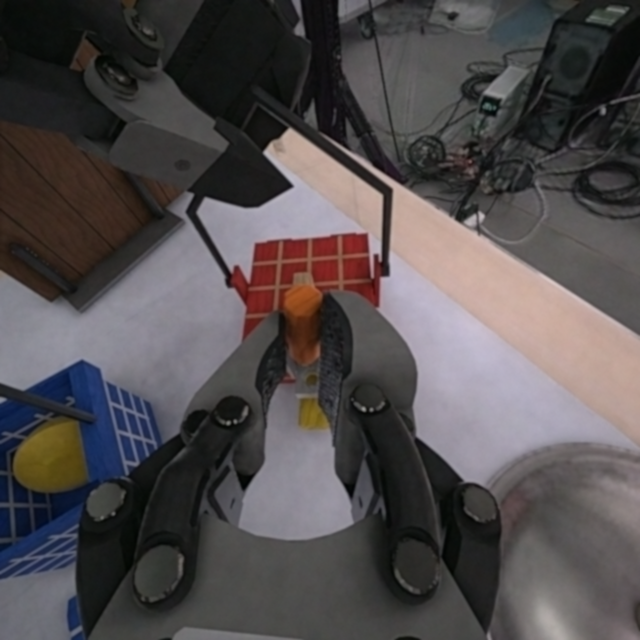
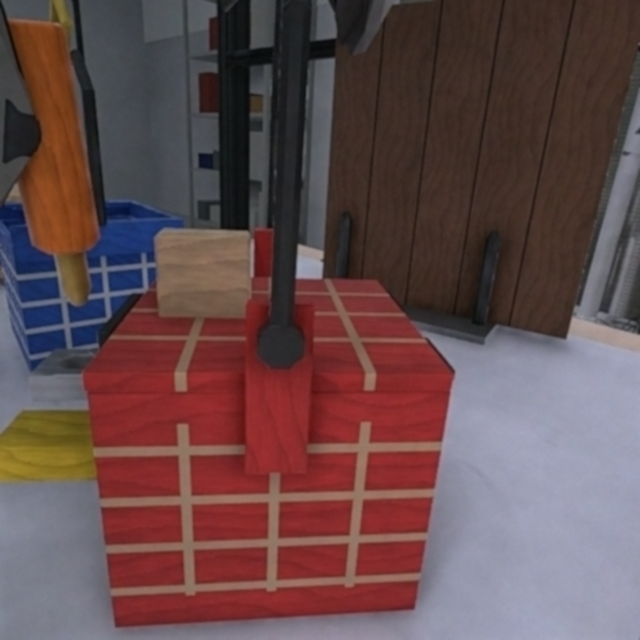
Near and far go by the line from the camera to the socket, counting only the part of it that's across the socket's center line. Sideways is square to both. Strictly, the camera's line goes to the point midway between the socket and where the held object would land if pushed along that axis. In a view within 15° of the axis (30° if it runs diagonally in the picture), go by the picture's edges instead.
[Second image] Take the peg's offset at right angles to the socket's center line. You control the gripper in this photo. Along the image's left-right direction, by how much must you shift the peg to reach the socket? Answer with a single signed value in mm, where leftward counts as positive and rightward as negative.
+2 mm

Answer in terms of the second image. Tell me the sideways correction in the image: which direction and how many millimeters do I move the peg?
Left, 2 mm

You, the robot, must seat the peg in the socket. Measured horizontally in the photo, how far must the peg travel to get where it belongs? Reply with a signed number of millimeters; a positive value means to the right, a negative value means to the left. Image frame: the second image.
-2 mm

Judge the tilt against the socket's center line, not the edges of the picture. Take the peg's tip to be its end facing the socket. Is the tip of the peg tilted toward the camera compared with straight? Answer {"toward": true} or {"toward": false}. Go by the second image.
{"toward": false}

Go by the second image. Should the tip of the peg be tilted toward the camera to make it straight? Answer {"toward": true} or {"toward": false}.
{"toward": true}

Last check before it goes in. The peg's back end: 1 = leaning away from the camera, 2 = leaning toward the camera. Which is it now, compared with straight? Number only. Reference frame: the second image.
2

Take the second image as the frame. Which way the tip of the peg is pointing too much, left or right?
It points too much to the right.
